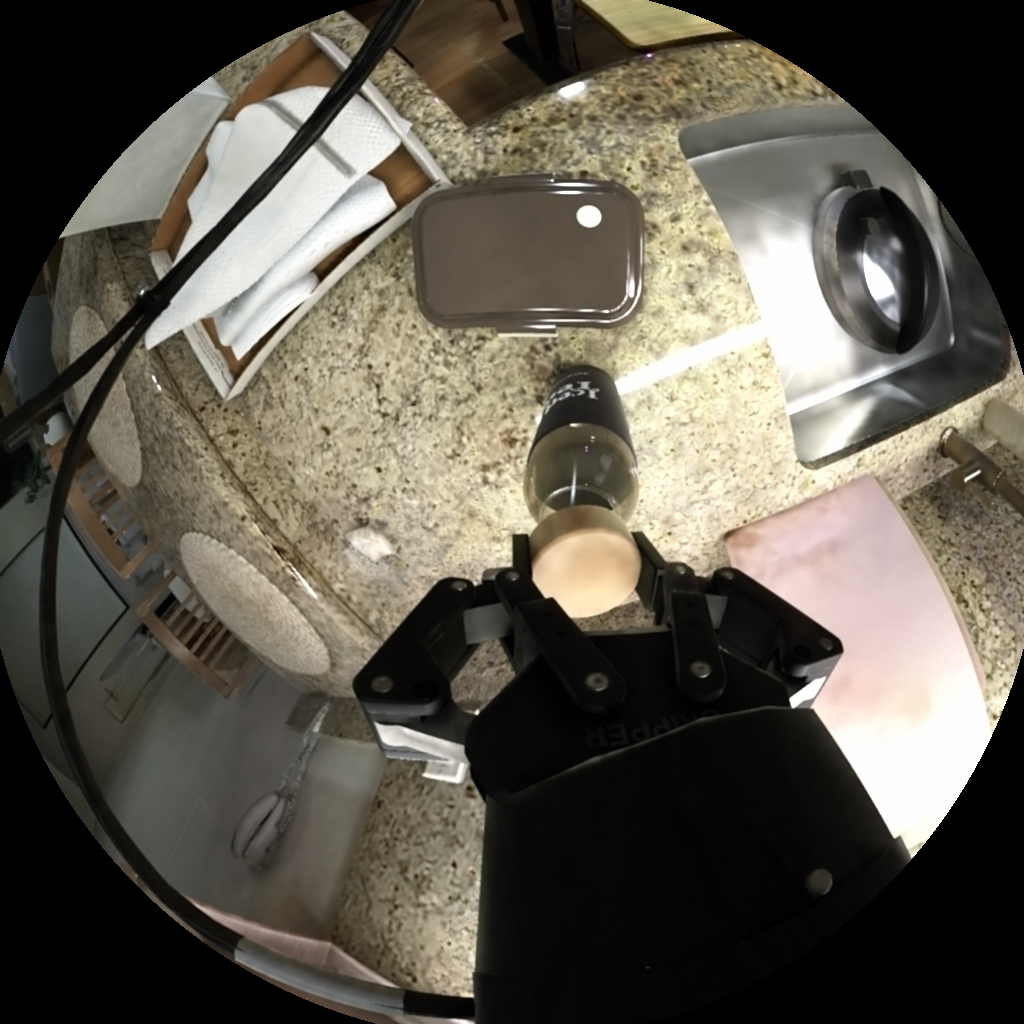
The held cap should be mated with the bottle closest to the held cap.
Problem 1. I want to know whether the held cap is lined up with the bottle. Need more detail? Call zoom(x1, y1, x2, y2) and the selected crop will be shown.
zoom(490, 420, 670, 600)
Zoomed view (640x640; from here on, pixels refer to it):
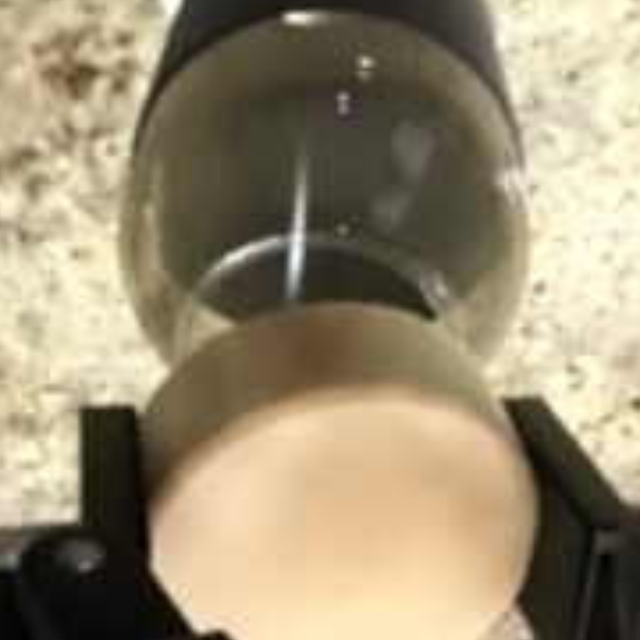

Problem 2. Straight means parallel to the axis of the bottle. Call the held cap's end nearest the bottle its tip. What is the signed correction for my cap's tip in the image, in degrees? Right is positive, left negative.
11°

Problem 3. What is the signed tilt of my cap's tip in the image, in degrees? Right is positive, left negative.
-11°

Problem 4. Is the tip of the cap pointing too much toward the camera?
No

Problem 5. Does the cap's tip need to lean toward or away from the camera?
It needs to lean toward the camera.

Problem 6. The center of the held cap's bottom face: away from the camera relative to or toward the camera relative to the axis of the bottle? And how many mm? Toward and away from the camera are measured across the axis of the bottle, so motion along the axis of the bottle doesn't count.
2.6 mm away
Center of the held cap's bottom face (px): (315, 460)
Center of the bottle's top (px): (317, 358)
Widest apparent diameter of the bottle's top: 287 px
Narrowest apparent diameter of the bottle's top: 232 px
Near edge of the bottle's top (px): (323, 232)
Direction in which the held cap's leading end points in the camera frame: [-0.01, -0.51, 0.86]
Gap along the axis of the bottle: 19.2 mm
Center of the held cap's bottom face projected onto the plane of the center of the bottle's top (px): (320, 373)
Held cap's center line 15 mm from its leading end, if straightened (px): (309, 539)
